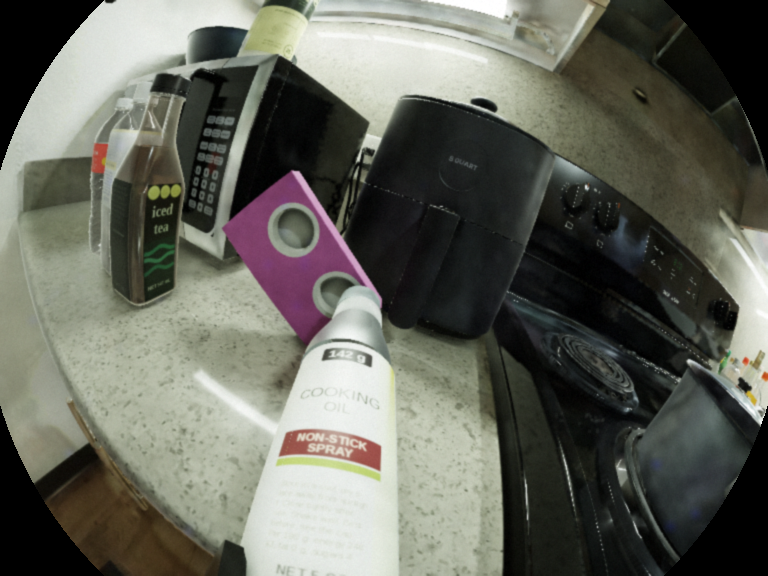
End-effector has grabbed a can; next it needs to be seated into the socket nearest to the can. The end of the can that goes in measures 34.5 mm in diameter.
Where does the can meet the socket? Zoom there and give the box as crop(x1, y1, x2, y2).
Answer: crop(280, 260, 440, 420)
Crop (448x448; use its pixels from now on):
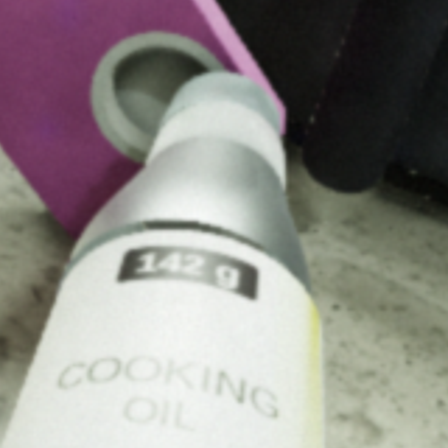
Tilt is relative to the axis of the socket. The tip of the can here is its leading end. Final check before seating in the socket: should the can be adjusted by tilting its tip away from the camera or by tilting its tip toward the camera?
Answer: It should be adjusted by tilting its tip 3° away from the camera.
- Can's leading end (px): (224, 121)
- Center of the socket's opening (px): (162, 103)
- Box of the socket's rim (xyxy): [104, 45, 221, 156]
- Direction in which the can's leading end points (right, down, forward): [0.01, -0.42, 0.91]
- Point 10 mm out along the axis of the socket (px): (157, 116)
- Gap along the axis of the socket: 8 mm
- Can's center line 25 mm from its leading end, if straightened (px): (216, 160)
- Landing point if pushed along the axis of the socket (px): (226, 110)
